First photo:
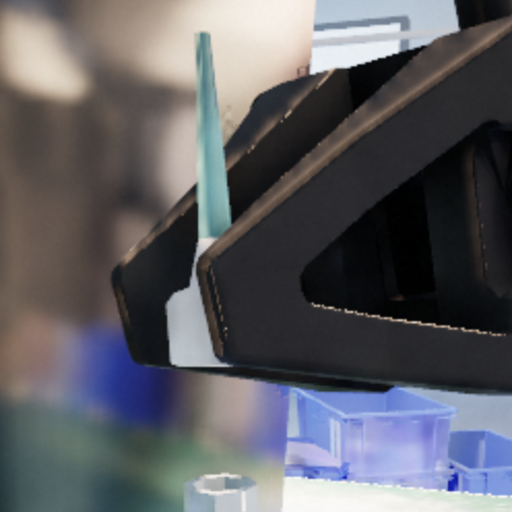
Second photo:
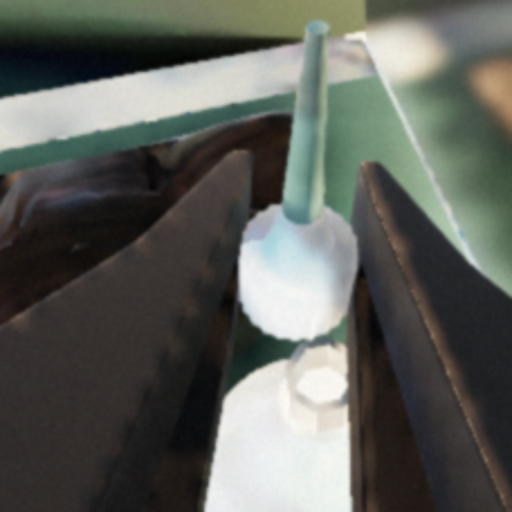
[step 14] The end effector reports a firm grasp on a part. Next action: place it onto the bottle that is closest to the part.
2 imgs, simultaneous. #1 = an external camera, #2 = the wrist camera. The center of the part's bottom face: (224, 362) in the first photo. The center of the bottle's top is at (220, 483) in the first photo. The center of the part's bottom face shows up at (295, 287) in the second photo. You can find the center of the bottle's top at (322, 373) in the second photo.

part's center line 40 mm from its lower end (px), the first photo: (205, 84)
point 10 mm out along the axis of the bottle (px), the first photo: (218, 425)
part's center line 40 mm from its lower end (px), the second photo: (312, 78)
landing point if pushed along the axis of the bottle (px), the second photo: (298, 357)
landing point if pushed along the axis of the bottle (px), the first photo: (227, 491)
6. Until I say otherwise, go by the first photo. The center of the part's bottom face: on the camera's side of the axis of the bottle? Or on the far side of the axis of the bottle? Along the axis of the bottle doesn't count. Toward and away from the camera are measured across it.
camera's side
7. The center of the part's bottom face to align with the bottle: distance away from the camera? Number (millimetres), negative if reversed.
4.6
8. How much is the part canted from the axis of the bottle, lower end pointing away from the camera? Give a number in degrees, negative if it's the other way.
-2.8
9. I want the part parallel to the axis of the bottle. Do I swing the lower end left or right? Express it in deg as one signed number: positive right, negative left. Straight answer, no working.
-2.2
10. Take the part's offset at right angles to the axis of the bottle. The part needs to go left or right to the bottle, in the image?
Left
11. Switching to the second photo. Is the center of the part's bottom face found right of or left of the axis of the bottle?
left
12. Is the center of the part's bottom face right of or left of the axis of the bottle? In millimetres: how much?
left, 3.9 mm
